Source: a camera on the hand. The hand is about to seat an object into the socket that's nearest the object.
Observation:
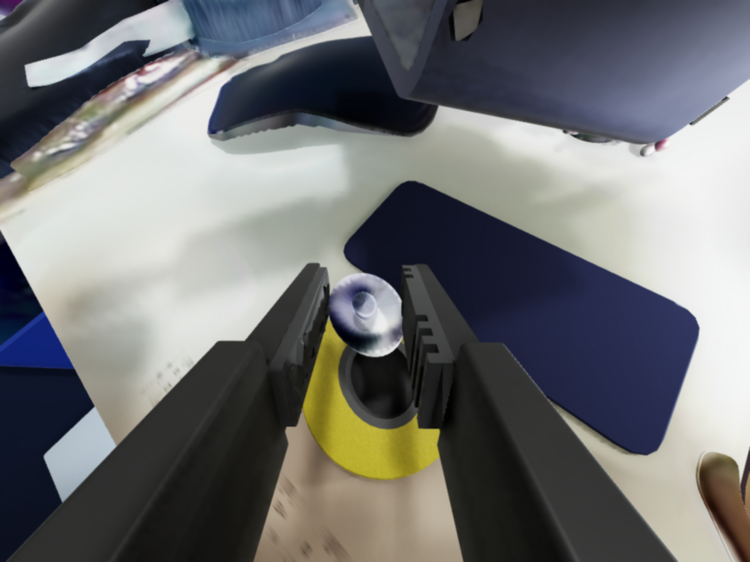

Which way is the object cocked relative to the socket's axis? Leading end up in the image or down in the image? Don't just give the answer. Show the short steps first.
Leading end at [369, 318]
10 mm back along its center line: [368, 312]
If it were straight, that would be at [364, 309]
The difference has a component of 2.9 px down in the image
At about 3.41 px/mm, that's 2.9 / 3.41 = 0.9 mm
Its tail end leans asin(0.9 / 10) = 5° that way, so its leading end points up in the image
So: Up

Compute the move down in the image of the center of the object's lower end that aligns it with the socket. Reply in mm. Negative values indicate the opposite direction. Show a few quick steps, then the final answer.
Leading end at [369, 318], socket at [379, 376]
Gap along the axis ≈ 25.7 mm
Pushed straight in, it lands at [377, 333]
Its miss has a component of 42.9 px up in the image
Scale that way ≈ 2.55 px/mm
Offset = 42.9 / 2.55 = 16.8 mm
So: 16.8

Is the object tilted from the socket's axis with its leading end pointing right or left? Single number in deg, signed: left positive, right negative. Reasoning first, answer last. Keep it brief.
Leading end at [369, 318]
10 mm back along its center line: [368, 312]
If it were straight, that would be at [364, 309]
The difference has a component of 3.9 px right
At about 3.49 px/mm, that's 3.9 / 3.49 = 1.1 mm
Its tail end leans asin(1.1 / 10) = 6° that way, so its leading end points left
So: 6

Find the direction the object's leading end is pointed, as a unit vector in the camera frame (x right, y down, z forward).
[0.00, 0.32, 0.95]

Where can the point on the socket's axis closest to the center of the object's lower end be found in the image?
[371, 374]
